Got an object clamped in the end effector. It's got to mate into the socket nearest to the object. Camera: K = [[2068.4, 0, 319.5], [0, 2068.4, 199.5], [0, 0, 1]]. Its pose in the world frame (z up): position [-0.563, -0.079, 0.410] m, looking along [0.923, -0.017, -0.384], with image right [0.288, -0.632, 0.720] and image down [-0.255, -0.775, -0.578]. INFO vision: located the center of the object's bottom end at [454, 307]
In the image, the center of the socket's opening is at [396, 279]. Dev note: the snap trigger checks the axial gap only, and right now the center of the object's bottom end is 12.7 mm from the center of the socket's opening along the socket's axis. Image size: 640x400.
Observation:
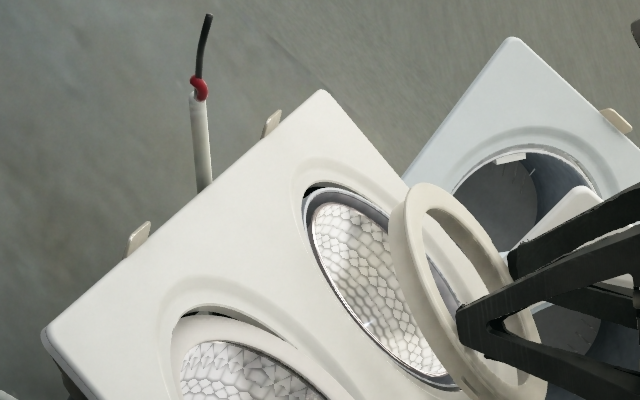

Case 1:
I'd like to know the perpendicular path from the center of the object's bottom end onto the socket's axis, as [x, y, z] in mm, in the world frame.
[6.6, 19.3, 0.0]

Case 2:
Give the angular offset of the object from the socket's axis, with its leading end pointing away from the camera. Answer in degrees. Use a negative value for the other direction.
-1.4

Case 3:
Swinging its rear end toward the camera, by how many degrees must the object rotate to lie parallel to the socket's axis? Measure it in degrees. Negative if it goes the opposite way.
+1.4

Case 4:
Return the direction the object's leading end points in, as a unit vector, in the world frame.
[-0.01, 0.15, -0.99]

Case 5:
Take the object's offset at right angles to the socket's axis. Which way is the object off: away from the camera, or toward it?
toward

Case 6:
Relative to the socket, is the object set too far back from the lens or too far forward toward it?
Too far forward toward the lens, 5 mm.

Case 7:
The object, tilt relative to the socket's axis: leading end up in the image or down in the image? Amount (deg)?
8.4° up

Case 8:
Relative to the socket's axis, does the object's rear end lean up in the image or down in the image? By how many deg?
8.4° down

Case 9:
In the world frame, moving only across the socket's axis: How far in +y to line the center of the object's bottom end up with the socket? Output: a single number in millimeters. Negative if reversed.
+19

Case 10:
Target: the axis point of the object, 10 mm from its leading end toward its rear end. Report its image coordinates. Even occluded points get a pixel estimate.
[479, 294]

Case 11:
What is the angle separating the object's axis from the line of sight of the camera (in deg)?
70.3

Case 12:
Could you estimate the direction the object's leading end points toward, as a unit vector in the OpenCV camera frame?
[-0.81, 0.46, 0.37]

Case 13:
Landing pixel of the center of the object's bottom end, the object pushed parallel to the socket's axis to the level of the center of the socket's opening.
[427, 328]
